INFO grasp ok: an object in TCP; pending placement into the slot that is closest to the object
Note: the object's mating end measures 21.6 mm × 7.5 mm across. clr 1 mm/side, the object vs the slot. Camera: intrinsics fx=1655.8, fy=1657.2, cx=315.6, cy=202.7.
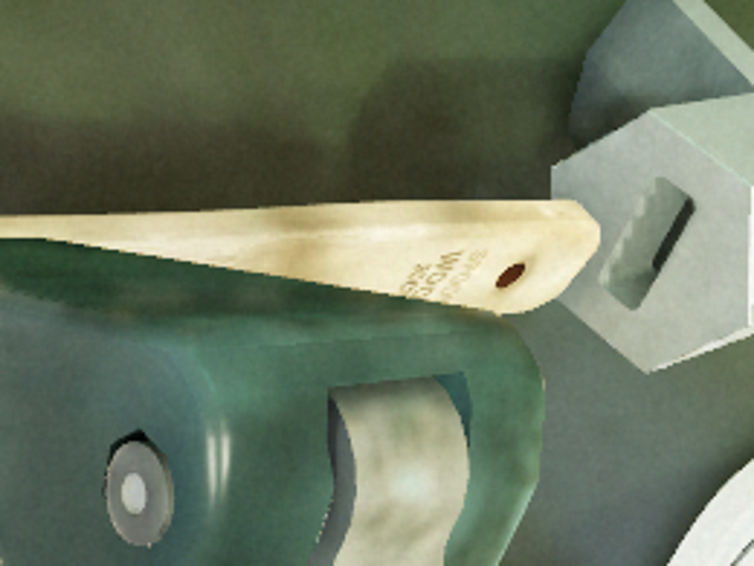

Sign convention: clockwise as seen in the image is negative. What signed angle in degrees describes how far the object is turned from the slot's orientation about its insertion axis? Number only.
-8
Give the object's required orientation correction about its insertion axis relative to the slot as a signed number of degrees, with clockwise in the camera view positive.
-8°
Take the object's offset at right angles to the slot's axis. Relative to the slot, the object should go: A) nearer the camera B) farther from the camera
A
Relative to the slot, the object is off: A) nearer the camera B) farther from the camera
B
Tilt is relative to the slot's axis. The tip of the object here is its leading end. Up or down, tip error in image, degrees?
Down 6°
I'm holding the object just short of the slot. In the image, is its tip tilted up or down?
Down
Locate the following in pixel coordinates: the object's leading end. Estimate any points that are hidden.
(572, 253)
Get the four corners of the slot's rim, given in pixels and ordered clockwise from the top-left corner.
(656, 170), (699, 203), (635, 315), (595, 281)
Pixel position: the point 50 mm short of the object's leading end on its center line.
(381, 267)
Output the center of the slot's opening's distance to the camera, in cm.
28.5 cm
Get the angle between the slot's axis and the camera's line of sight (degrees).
33°
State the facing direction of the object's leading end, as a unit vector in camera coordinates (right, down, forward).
[0.69, -0.02, 0.72]
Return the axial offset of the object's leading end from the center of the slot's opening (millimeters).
2.3 mm
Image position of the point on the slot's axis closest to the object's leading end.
(638, 245)
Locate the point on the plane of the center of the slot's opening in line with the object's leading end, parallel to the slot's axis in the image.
(579, 252)
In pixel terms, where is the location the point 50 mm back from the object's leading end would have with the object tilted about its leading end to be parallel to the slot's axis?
(385, 302)
